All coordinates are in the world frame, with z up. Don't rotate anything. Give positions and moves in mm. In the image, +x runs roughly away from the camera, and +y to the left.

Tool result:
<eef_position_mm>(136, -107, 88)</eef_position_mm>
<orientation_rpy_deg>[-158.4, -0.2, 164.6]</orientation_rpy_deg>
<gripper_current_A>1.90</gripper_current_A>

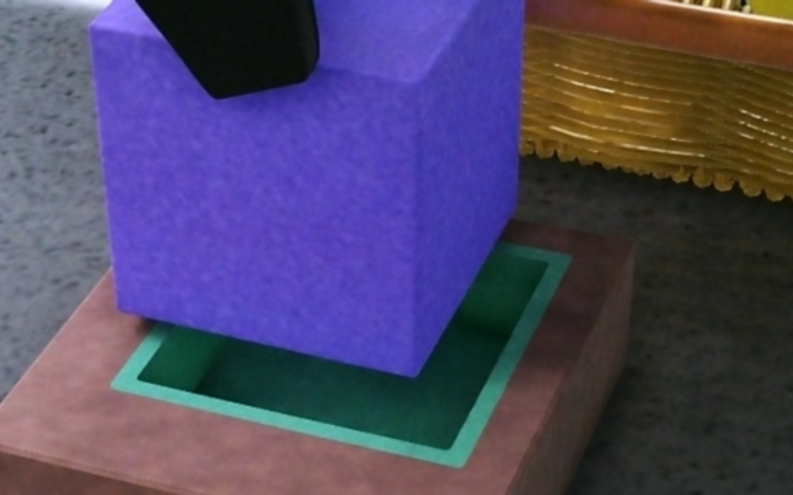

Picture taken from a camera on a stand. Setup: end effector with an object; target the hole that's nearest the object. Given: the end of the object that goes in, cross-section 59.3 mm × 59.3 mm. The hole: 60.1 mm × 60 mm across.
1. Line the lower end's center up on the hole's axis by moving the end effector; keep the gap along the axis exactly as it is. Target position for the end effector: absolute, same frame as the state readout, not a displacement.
(122, -113, 88)

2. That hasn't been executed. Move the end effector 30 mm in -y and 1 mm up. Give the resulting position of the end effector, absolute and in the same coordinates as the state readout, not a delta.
(136, -137, 89)
